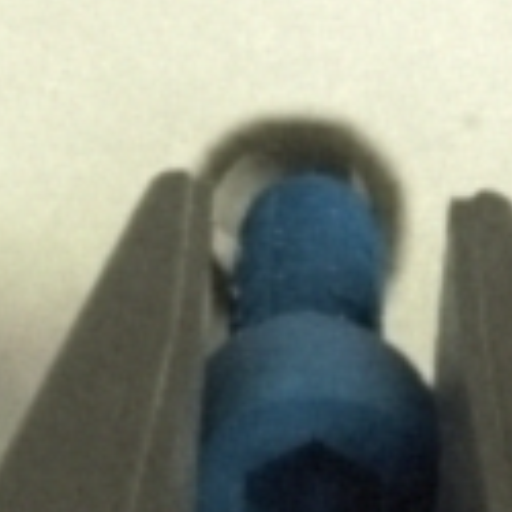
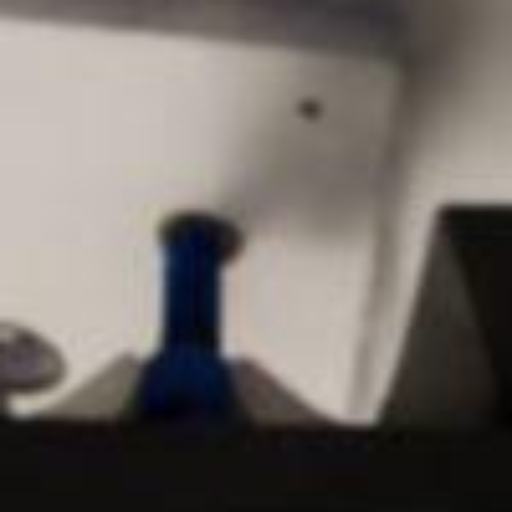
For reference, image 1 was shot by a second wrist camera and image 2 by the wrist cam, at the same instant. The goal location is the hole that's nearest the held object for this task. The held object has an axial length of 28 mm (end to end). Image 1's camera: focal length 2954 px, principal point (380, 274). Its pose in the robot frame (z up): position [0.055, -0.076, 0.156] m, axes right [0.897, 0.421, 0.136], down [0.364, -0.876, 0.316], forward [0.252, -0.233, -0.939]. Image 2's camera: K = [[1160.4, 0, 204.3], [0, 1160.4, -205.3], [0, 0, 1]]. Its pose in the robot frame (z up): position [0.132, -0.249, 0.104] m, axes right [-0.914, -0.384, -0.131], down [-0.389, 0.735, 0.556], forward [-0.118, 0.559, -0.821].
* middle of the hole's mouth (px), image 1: (293, 227)
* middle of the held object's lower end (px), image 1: (310, 241)
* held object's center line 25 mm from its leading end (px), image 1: (312, 486)
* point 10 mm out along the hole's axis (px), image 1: (315, 286)
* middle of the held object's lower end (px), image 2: (193, 248)
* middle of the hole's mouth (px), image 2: (200, 240)
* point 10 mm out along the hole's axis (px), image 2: (189, 306)
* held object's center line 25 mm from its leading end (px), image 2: (186, 412)
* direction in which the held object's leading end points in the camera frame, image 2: [0.03, -0.43, 0.90]
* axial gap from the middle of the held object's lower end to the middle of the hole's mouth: 1.6 mm
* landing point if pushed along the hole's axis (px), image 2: (194, 238)
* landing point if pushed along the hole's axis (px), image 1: (307, 232)
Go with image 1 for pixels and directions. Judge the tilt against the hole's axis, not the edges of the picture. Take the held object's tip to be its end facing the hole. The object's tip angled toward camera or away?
toward
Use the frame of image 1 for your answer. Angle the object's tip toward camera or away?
away
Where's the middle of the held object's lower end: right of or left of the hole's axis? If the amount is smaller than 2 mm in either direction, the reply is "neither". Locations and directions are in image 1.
neither
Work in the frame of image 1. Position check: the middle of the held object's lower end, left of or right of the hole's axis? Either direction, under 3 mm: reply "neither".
neither
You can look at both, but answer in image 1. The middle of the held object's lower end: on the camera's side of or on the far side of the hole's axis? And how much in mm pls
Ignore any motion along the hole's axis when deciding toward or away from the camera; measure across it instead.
far side, 0.6 mm
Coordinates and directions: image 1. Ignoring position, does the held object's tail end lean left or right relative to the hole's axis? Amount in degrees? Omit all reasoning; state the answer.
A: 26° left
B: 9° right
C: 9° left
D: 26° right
C
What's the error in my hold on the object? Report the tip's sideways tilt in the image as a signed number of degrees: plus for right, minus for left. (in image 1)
9°
